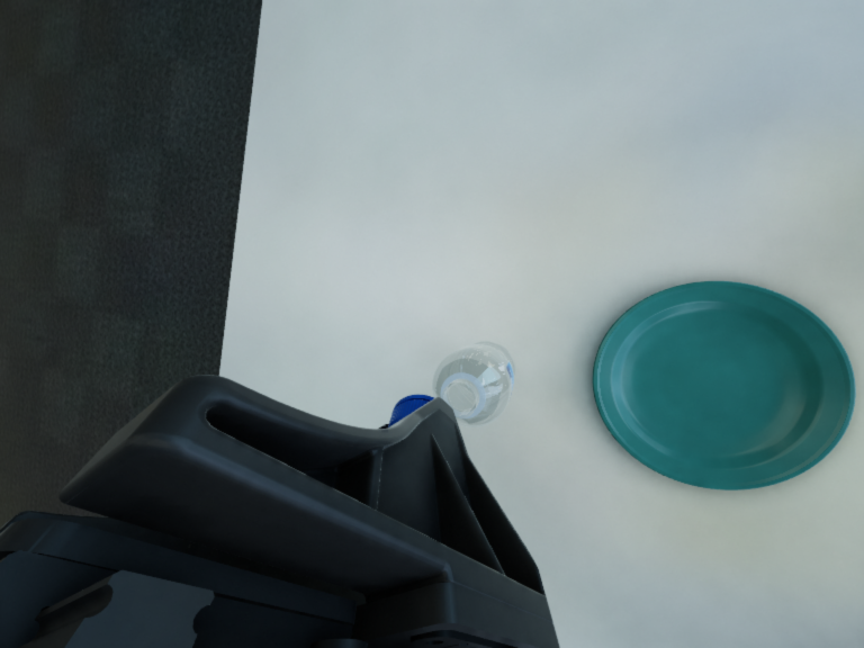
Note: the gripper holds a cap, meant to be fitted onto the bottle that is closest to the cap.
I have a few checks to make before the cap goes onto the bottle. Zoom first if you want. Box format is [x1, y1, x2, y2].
[380, 350, 520, 490]
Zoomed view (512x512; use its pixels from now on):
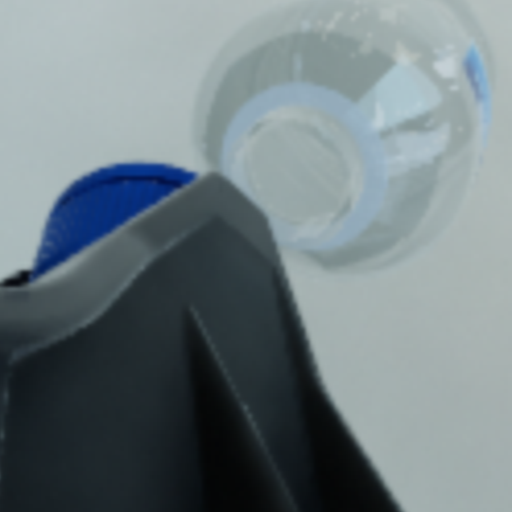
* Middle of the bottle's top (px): (286, 184)
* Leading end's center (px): (152, 247)
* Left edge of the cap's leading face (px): (47, 249)
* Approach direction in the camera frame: [0.32, -0.02, 0.95]
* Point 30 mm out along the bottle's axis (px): (239, 236)
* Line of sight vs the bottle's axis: 21°
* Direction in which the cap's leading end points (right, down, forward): [0.11, -0.43, 0.90]
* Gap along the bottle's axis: 48.0 mm
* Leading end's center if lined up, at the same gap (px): (203, 277)
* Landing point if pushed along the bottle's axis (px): (246, 162)
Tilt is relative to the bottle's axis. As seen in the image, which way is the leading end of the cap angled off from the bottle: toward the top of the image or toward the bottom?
top
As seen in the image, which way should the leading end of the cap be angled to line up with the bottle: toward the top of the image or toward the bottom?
bottom
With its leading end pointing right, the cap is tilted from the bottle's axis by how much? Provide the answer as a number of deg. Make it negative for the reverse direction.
-10
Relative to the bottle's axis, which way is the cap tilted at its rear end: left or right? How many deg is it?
Right, 10°
